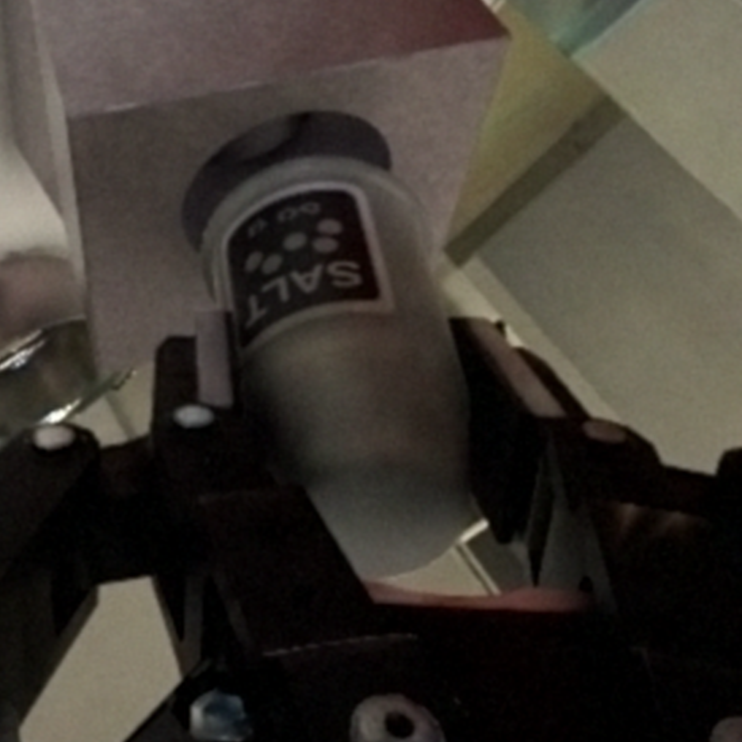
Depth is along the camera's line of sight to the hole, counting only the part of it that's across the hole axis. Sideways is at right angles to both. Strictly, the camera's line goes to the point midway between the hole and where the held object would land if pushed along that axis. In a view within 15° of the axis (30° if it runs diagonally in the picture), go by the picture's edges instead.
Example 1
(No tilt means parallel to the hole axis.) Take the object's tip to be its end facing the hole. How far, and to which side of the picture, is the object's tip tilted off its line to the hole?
7° to the right
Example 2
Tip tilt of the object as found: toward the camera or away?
As found, the tip is tilted 18° away from the camera.
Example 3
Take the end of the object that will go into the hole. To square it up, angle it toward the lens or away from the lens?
Toward the lens
